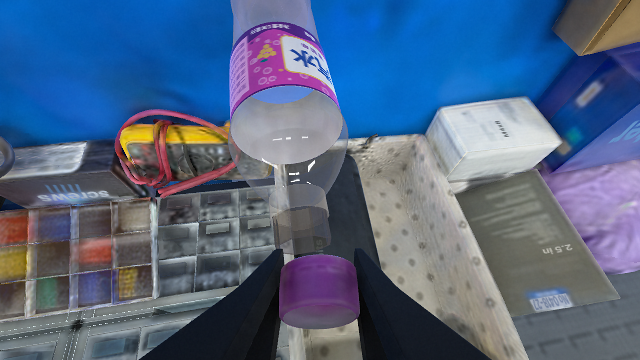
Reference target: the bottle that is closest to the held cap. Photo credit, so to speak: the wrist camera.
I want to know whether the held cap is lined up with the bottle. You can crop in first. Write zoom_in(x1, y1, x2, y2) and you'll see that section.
zoom_in(250, 190, 410, 350)
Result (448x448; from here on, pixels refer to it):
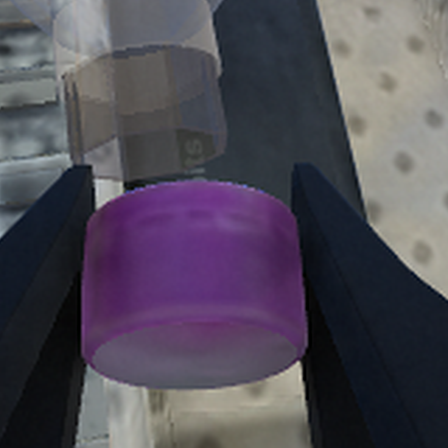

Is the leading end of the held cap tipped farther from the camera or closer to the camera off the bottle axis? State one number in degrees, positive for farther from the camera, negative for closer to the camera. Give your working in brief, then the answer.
If it were straight, the held cap would be seen about 78° from end-on
It's seen about 65° from end-on
Its tail end leans 78 - 65 = 13° closer to the camera, so its leading end points farther from the camera
Final answer: 13
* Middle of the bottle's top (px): [150, 155]
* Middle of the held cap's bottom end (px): [191, 231]
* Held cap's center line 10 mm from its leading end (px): [193, 303]
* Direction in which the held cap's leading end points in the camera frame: [-0.03, -0.72, 0.69]
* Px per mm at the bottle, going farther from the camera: 2.1
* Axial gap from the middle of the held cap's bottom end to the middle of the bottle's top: 11.9 mm
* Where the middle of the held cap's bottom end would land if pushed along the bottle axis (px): [178, 151]
